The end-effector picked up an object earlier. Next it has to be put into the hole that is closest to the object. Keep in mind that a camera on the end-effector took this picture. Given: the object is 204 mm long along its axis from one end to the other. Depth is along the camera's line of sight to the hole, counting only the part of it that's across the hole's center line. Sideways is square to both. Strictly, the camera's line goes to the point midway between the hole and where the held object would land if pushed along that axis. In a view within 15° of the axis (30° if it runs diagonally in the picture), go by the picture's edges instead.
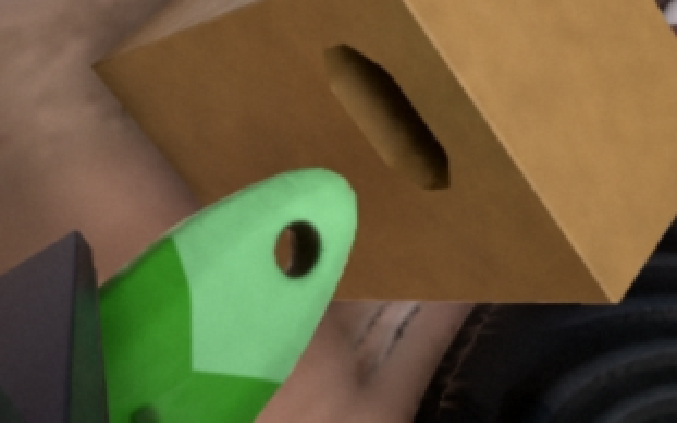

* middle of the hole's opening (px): (387, 119)
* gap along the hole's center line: 14.1 mm

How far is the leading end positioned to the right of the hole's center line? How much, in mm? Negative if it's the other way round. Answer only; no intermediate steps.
1.8

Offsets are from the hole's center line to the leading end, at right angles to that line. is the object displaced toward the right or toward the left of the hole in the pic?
toward the right
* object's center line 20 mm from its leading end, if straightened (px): (256, 277)
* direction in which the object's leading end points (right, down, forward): [0.52, -0.55, 0.65]
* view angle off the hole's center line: 59°

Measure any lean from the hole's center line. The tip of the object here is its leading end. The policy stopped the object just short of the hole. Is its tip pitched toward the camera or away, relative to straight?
Its tip is pitched away from the camera.
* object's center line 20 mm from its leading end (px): (258, 271)
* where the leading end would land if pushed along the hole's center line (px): (396, 126)
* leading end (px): (342, 185)
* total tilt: 6°
